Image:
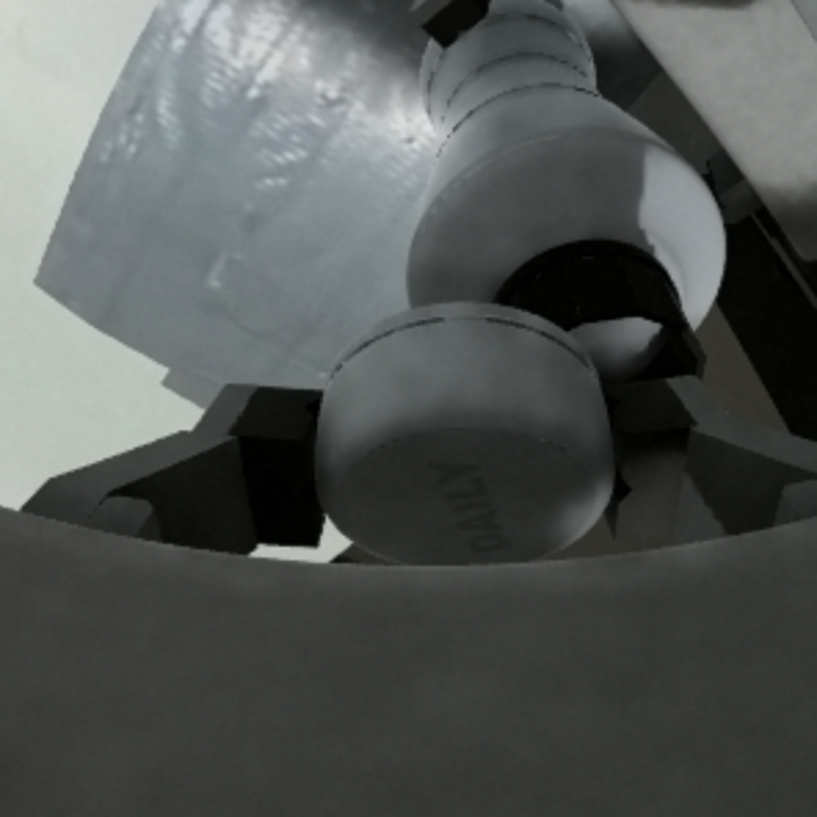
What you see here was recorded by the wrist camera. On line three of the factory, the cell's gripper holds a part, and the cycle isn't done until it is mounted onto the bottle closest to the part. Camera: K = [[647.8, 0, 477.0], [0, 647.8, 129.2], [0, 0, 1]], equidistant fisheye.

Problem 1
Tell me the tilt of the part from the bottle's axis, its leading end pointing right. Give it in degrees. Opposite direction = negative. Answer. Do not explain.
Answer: 1
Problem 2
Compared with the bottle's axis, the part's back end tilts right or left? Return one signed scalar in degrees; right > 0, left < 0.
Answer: -1
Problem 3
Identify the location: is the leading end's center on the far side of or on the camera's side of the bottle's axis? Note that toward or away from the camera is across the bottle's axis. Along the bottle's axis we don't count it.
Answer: Camera's side
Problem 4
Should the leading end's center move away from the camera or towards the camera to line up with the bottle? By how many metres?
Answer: Away, 0.0088 m
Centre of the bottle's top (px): (605, 392)
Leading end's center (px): (462, 407)
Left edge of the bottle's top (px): (499, 412)
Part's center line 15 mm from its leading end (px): (465, 487)
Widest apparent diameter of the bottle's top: 211 px
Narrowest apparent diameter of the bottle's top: 138 px
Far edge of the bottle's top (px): (610, 455)
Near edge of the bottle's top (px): (598, 312)
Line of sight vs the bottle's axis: 48°
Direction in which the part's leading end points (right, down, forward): [-0.04, -0.37, 0.93]
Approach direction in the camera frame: [-0.06, -0.38, 0.92]
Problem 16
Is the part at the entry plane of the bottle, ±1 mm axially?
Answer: No
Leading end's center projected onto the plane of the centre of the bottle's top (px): (461, 380)
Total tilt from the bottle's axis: 1°
